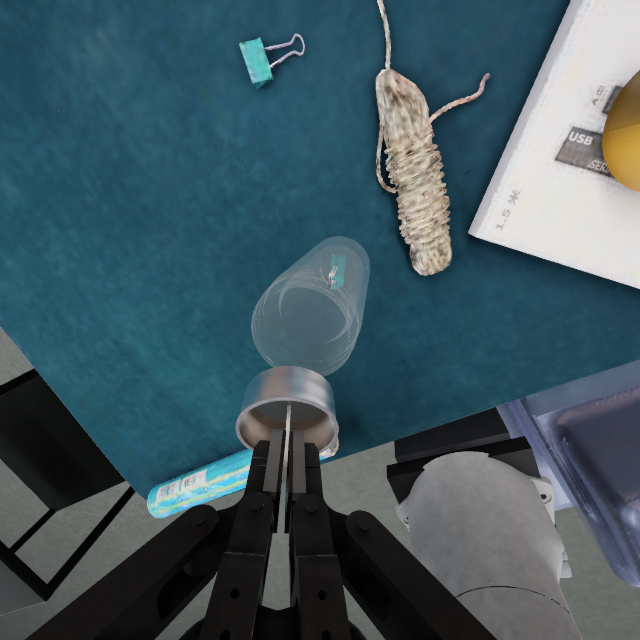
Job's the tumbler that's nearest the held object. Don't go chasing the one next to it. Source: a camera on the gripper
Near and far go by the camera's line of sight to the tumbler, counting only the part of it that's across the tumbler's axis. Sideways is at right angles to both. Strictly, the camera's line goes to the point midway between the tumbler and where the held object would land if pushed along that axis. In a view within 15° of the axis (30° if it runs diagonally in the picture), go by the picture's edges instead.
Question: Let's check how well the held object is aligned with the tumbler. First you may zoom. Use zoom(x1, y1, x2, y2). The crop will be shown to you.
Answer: zoom(190, 210, 480, 500)
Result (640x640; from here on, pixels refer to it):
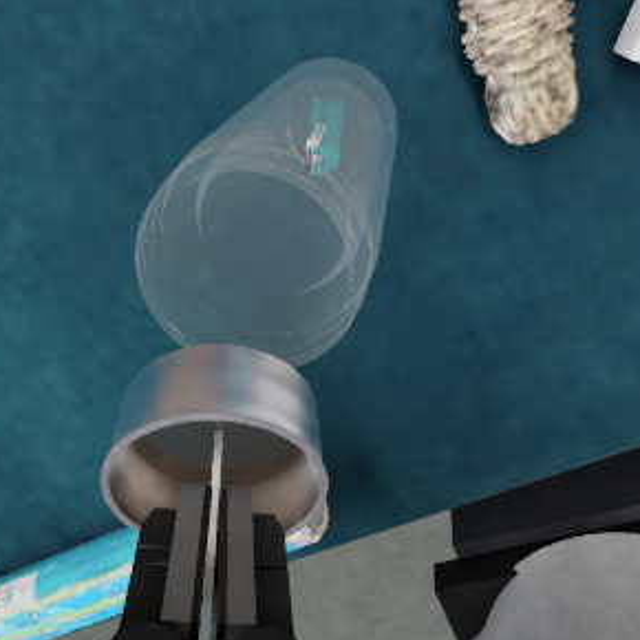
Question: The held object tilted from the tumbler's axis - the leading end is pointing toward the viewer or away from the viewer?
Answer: toward
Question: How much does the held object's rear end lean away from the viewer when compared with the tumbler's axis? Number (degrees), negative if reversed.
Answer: 11
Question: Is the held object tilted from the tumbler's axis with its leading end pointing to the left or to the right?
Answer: left
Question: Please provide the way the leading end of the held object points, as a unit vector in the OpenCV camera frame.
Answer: [-0.02, -0.60, 0.80]
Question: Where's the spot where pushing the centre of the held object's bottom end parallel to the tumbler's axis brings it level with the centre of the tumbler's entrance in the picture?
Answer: [242, 365]
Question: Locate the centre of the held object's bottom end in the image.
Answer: [220, 413]
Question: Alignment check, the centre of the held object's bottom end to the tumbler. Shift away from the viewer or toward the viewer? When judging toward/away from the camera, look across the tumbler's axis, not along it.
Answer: toward
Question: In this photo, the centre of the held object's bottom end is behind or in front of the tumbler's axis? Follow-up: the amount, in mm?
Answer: behind, 26 mm
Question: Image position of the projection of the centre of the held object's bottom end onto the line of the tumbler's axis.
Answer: [223, 311]
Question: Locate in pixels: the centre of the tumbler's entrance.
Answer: [246, 271]
